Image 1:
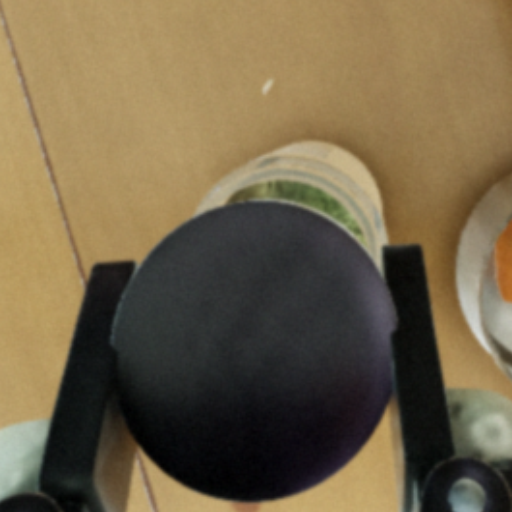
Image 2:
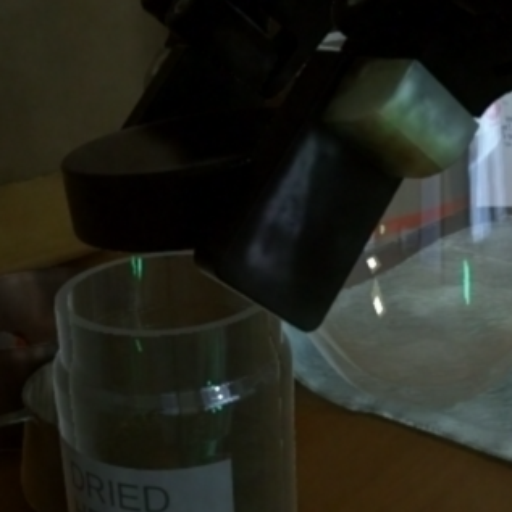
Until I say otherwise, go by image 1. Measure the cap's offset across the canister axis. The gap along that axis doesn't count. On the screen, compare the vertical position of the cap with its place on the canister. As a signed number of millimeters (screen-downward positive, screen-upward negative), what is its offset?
+7 mm
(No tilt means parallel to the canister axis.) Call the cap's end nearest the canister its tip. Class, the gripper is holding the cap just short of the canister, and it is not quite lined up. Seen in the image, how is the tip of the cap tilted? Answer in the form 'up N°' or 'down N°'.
down 6°
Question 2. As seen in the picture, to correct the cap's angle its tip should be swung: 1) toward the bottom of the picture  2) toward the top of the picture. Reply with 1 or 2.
2
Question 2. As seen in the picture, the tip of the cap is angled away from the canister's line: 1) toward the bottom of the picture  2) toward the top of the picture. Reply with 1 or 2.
1
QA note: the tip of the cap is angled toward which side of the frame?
Left
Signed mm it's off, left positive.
1 mm
